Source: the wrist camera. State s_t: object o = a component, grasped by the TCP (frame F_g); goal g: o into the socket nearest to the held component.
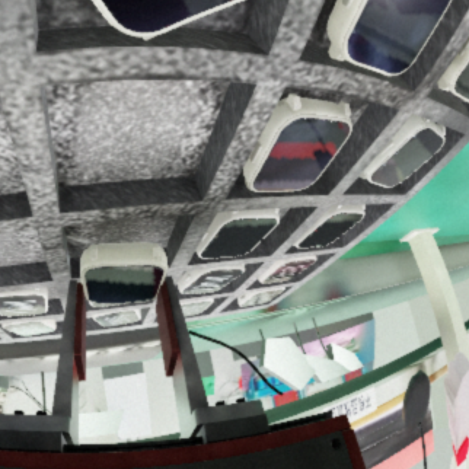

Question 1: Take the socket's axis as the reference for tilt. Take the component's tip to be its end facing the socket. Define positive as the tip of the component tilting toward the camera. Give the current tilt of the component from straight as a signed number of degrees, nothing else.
-3
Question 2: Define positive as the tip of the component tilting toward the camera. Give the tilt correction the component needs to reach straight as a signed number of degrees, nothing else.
3
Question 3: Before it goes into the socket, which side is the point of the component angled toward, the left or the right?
It's angled toward the right.
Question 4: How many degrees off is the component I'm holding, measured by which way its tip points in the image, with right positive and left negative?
5°
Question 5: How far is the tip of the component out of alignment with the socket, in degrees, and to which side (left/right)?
5 degrees, right
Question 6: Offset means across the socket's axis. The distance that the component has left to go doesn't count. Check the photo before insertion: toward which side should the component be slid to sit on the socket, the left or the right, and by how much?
The right, 2.6 mm
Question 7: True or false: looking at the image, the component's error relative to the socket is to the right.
False
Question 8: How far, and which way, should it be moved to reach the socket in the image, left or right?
2.6 mm right
